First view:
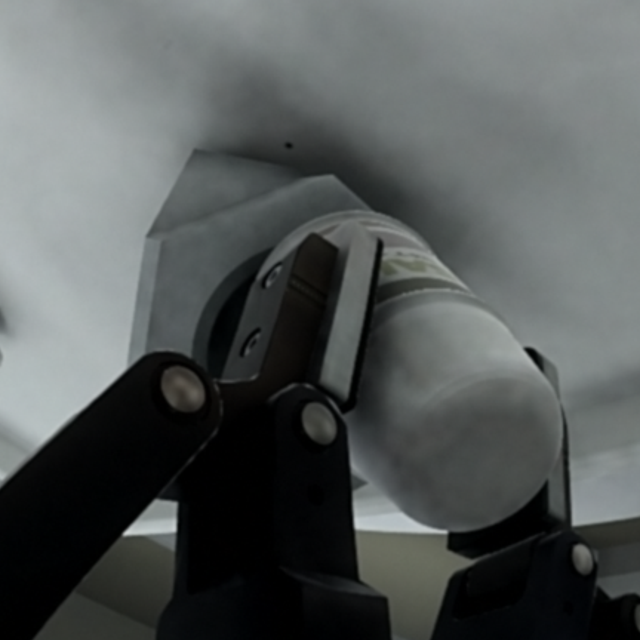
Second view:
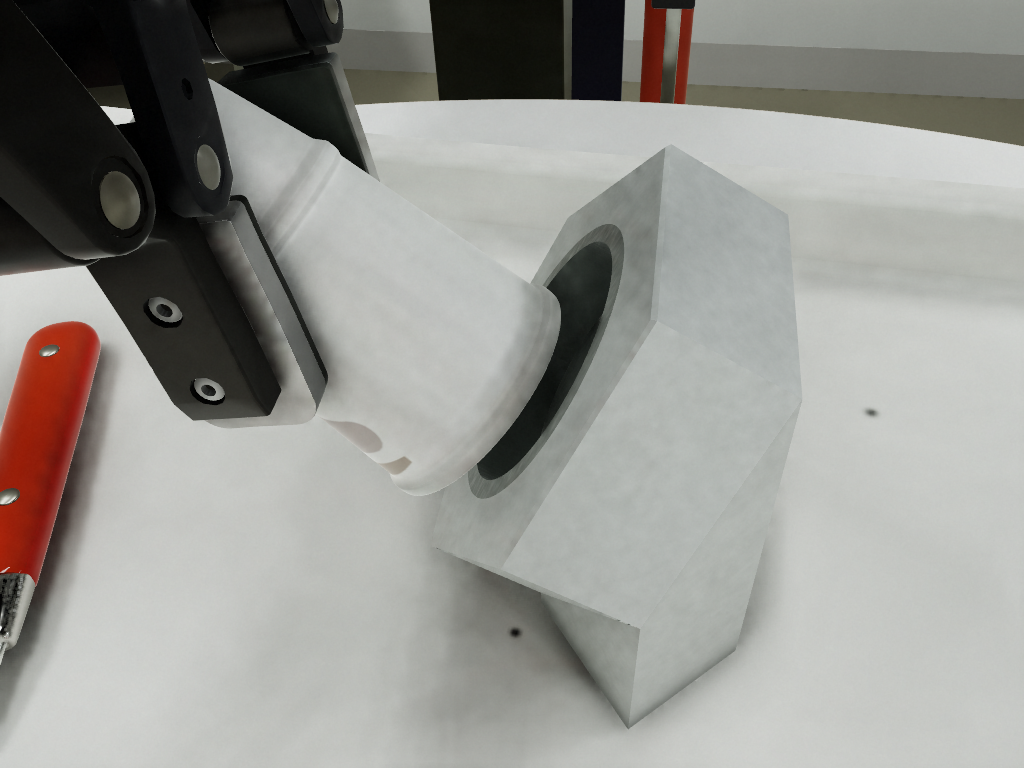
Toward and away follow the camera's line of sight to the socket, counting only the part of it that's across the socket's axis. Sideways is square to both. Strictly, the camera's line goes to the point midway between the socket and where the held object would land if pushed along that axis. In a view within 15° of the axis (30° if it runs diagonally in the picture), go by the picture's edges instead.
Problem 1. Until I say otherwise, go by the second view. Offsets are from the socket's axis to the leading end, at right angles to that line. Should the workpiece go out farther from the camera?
No

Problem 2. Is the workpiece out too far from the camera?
Yes

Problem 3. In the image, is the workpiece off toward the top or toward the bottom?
Bottom

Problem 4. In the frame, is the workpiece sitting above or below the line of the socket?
Below

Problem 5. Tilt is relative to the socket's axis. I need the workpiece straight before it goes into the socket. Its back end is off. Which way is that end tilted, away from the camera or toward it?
Toward the camera.

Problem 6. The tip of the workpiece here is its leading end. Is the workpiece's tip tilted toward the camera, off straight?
No.

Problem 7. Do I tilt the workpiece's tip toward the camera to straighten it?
Yes.

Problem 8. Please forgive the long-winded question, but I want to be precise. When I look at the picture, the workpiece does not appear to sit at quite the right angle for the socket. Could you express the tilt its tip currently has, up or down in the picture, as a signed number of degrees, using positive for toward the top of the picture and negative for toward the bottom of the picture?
-10°

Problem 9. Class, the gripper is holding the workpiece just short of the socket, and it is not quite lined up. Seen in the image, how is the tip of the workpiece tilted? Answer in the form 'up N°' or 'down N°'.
down 10°

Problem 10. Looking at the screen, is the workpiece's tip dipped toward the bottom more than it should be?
Yes
